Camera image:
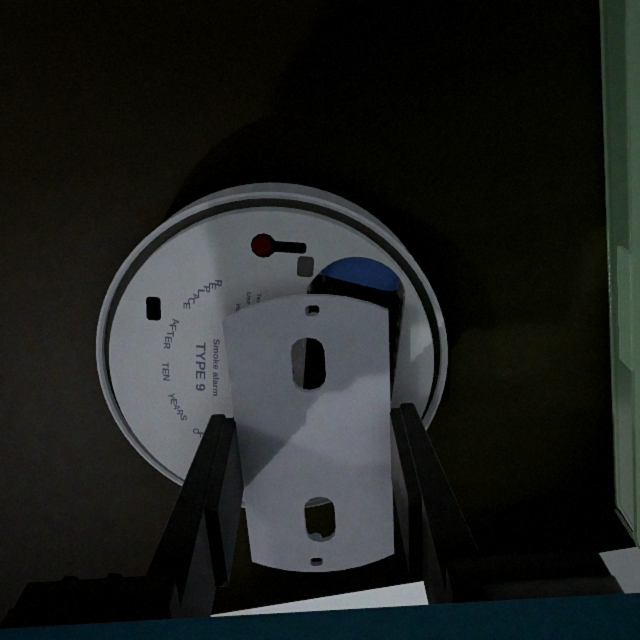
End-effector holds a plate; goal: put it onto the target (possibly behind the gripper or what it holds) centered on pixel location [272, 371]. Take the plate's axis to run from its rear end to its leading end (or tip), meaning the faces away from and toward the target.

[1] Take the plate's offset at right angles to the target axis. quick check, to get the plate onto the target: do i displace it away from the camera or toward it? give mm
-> toward the camera, 15.7 mm
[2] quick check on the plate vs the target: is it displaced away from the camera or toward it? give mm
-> away from the camera, 15.7 mm
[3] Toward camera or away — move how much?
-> 15.7 mm toward the camera.
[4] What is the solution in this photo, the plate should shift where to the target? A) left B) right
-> A
